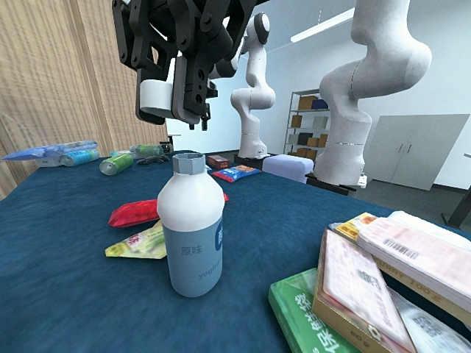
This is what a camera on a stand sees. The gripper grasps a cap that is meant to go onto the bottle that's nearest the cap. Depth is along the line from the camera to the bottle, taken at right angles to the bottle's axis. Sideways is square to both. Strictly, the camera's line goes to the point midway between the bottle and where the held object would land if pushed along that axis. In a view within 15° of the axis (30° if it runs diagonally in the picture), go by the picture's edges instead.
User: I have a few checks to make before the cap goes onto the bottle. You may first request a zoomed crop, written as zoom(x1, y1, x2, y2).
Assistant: zoom(120, 50, 240, 170)
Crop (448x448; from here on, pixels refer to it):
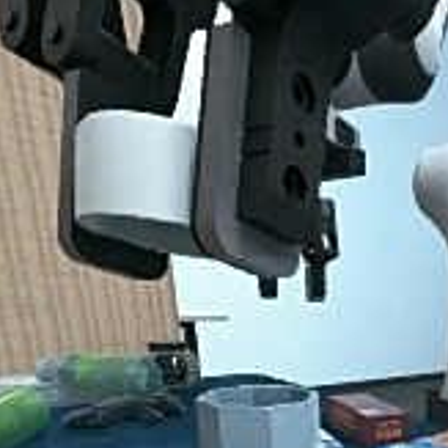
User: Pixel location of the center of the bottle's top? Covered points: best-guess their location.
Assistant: [259, 395]
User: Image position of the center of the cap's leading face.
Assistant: [177, 241]
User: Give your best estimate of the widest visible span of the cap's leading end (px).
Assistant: 192
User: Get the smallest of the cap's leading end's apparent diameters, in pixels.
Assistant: 32
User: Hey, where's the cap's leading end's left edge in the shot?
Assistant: [78, 223]
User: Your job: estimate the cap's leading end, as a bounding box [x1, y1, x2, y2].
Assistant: [76, 212, 264, 261]
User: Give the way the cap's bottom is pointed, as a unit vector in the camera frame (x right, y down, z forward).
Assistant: [-0.10, 0.98, 0.17]
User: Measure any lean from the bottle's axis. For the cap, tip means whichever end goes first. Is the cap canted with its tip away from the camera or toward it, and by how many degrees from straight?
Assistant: Tip toward the camera, 8°
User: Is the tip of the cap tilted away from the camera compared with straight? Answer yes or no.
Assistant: no
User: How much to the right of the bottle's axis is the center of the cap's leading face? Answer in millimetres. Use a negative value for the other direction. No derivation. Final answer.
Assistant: -14.7
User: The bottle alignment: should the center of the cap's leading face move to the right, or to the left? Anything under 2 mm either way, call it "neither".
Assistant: right
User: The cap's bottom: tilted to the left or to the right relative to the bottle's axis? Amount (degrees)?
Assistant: 7° left
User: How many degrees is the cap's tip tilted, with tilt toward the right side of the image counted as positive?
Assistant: -7°
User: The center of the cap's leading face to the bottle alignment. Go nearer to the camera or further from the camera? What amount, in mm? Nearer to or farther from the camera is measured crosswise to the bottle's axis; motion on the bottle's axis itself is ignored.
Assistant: Hard to tell from this view: probably between 3.0 mm nearer and 12.0 mm further. A closer look or another angle would help.
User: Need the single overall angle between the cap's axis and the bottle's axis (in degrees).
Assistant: 11
